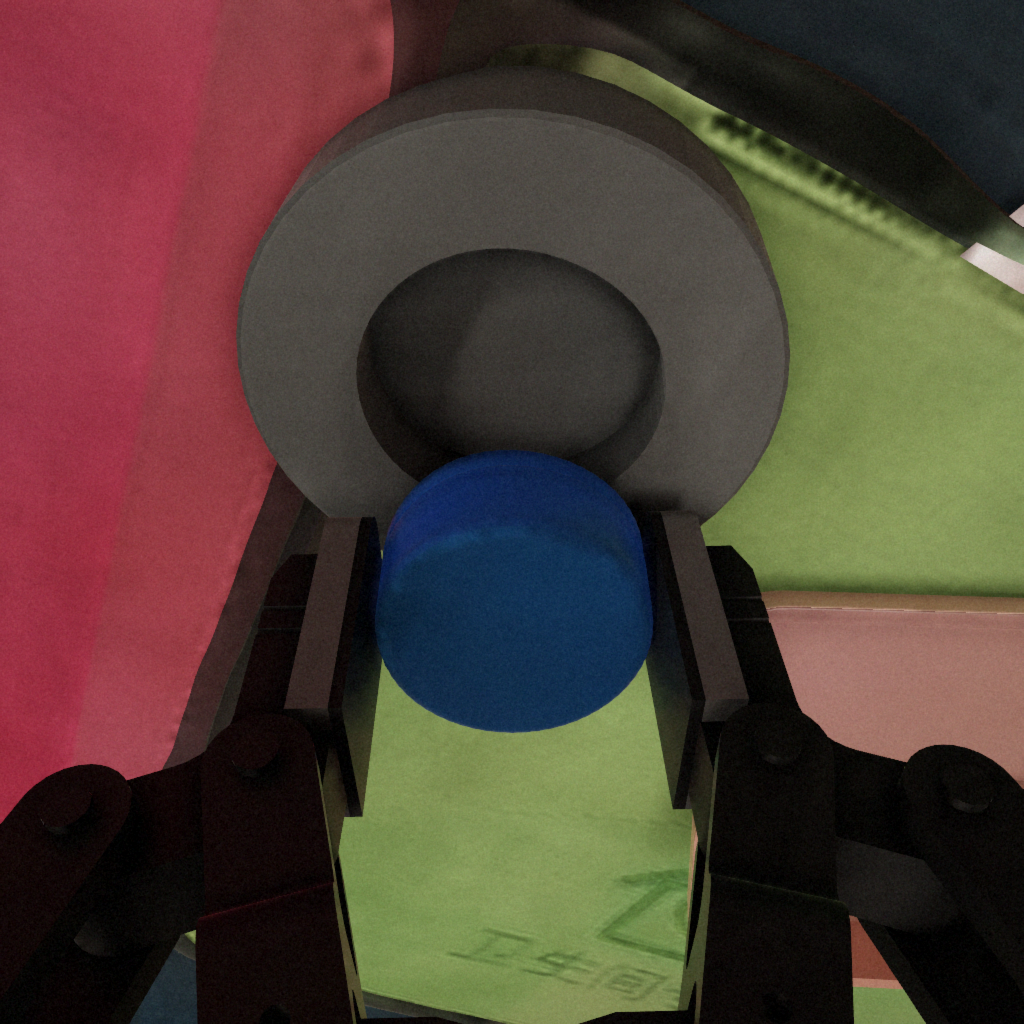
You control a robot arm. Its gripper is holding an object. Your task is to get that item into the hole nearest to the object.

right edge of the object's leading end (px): (640, 566)
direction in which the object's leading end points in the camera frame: [0.00, -0.55, 0.83]
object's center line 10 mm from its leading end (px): (513, 598)
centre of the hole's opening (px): (509, 393)
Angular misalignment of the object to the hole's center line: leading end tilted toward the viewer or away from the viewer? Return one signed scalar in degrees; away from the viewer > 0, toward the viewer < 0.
8
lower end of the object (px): (513, 558)
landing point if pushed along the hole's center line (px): (514, 543)
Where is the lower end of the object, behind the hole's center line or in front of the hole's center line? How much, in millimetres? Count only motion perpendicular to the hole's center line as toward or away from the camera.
behind, 28.5 mm
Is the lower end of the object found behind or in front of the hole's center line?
behind
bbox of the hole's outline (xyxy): [357, 248, 665, 510]
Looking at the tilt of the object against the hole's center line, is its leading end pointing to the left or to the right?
left
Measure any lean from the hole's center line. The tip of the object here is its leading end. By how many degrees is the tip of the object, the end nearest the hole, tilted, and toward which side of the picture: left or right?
3° to the left
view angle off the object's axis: 36°
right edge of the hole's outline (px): (663, 407)
